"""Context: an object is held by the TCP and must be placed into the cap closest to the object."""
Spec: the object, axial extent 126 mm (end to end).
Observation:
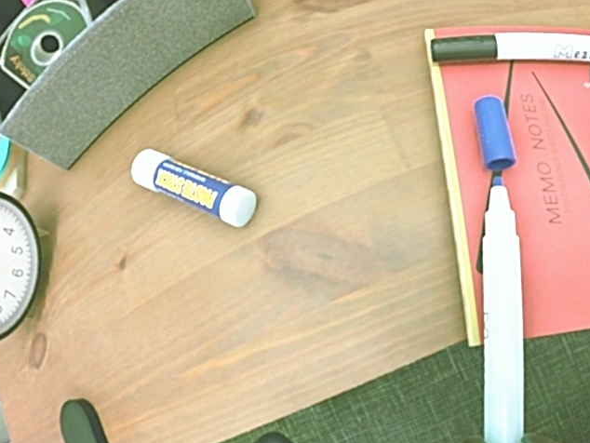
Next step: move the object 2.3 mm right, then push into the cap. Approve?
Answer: No. Swing the object's rear end 6 degrees right and 7 degrees away from the camera, pivoting on its leading end. Then make that move, and push it straight in.
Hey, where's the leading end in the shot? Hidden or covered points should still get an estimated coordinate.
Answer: (497, 178)
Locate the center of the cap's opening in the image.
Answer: (500, 164)
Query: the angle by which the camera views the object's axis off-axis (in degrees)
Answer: 61 degrees
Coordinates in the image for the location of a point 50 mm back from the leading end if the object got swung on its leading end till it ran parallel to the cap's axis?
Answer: (516, 288)
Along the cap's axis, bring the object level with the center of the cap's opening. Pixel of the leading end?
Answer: (495, 163)
